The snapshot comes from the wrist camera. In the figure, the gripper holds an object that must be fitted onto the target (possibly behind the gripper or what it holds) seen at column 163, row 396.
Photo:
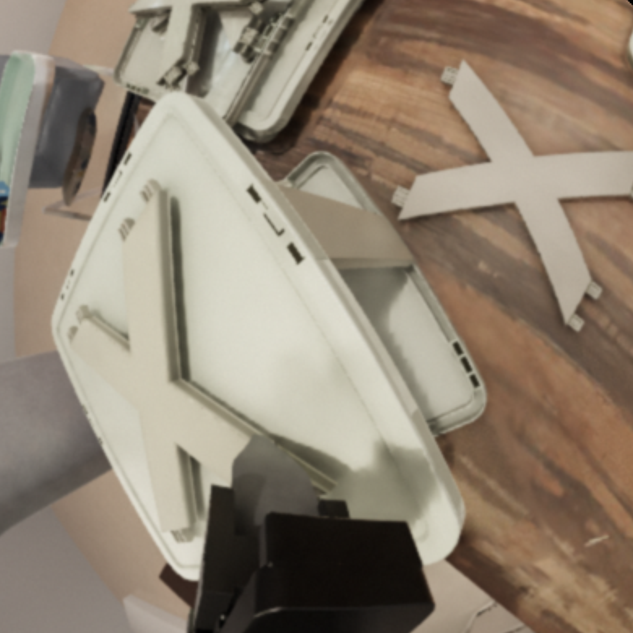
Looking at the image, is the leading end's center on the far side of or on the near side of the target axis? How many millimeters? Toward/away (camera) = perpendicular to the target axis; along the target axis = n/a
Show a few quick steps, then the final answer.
Leading end at (164,393), target at (163,396)
Gap along the axis ≈ 4.8 mm
Pushed straight on, it lands at (171,390)
Its miss has a component of 9.7 px to the near side
Scale that way ≈ 0.98 px/mm
Offset = 9.7 / 0.98 = 9.9 mm
=> 9.9 mm to the near side

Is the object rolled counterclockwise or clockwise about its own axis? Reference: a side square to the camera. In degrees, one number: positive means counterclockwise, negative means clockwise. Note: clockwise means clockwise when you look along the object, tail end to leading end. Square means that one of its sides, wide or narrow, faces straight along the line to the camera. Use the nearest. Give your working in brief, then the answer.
Across its leading end, its midline runs from (105,270) to (240,529)
Square to the camera, that would run from (117,253) to (220,529)
So it's rolled about 12° counterclockwise
=> 12
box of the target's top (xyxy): [47, 76, 473, 580]
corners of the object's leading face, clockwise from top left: (161,177), (349,504), (178,539), (74,333)
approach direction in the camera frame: [0.62, -0.27, 0.74]
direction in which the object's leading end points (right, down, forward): [0.62, -0.26, 0.74]
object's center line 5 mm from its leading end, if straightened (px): (157,396)
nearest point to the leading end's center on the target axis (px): (156,399)
